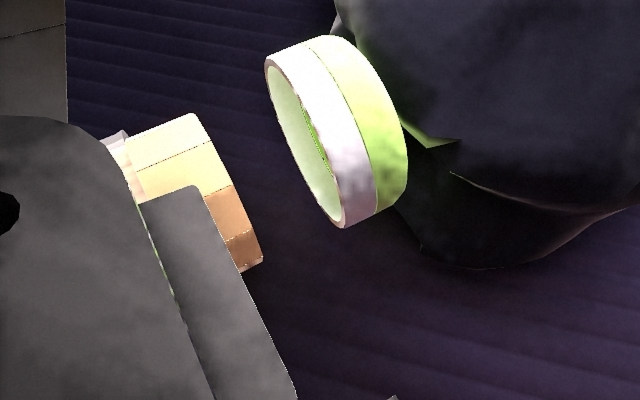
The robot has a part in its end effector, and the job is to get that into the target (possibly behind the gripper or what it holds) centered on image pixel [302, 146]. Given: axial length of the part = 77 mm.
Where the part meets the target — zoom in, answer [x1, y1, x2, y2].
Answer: [110, 0, 440, 330]
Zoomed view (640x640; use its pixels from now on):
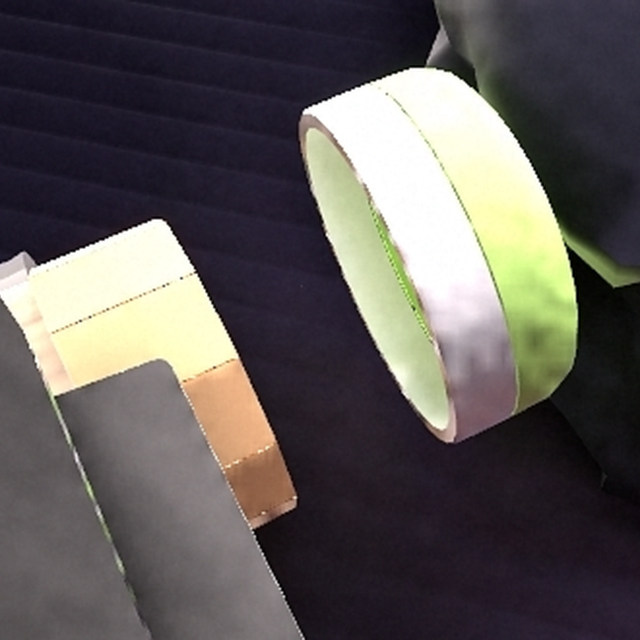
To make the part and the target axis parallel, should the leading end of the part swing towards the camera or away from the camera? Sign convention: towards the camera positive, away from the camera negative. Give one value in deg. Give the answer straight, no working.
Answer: 5
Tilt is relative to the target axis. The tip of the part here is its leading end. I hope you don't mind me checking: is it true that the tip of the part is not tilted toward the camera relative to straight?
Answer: Yes
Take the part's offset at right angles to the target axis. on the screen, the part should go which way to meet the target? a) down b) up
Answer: b
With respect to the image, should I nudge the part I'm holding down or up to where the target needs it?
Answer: up
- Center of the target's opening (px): (374, 284)
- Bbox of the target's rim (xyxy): [305, 127, 447, 429]
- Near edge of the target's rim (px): (404, 269)
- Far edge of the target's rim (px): (353, 294)
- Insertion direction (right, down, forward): [0.89, -0.42, 0.16]
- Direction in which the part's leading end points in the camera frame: [0.87, -0.42, 0.24]
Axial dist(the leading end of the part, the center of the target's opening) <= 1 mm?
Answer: No
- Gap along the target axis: 21 mm
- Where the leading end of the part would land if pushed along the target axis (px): (378, 297)
